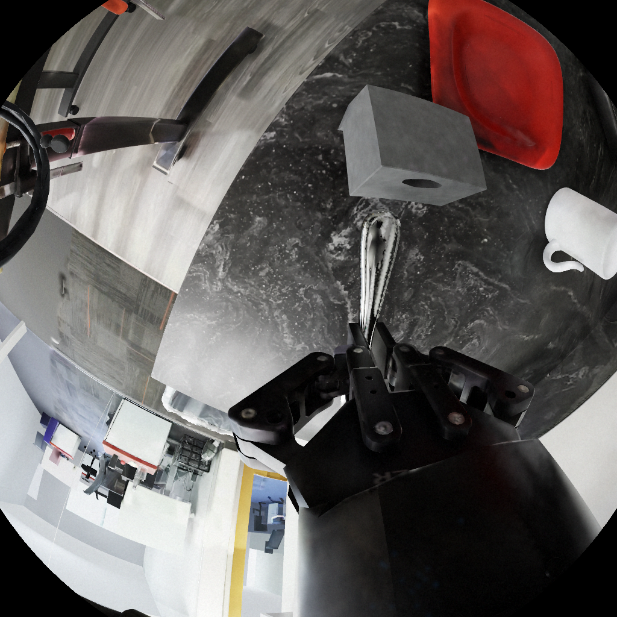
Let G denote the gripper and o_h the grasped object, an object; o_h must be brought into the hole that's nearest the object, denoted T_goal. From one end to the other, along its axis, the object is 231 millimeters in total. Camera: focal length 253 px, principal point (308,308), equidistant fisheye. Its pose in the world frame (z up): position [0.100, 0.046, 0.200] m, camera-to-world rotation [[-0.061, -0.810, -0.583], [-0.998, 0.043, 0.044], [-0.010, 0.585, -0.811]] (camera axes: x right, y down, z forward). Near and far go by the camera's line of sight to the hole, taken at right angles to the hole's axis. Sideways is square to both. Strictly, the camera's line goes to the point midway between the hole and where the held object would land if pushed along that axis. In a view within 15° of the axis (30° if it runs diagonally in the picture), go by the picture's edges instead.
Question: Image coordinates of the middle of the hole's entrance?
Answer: (422,183)

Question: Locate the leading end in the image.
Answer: (383,209)

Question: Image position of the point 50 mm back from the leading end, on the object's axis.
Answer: (372,292)

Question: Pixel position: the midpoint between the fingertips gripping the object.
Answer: (365,336)

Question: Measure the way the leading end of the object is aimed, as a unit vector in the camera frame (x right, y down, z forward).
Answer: [-0.03, -0.78, -0.63]

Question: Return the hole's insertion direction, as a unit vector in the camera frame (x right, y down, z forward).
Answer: [-0.05, -0.99, -0.11]

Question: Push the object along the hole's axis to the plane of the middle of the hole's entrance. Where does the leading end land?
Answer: (380,182)

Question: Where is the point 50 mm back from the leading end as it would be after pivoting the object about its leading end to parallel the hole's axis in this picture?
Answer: (388,312)

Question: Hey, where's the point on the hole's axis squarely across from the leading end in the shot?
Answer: (426,210)

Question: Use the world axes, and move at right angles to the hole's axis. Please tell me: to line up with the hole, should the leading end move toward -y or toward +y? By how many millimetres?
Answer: -y, 22 mm

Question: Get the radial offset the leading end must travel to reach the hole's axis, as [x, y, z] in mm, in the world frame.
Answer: [1.3, -21.9, 2.3]

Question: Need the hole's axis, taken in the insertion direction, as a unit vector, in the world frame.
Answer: [0.87, 0.00, -0.49]

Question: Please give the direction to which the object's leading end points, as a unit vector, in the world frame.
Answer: [1.00, -0.03, 0.06]

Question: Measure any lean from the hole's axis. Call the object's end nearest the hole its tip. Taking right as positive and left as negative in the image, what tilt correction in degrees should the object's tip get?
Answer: -12.7°

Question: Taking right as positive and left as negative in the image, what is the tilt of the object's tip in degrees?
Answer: 12.7°

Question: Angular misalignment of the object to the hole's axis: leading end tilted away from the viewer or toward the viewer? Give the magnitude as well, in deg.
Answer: Toward, 30.2°

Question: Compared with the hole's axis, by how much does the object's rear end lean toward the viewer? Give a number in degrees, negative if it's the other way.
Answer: -30.2
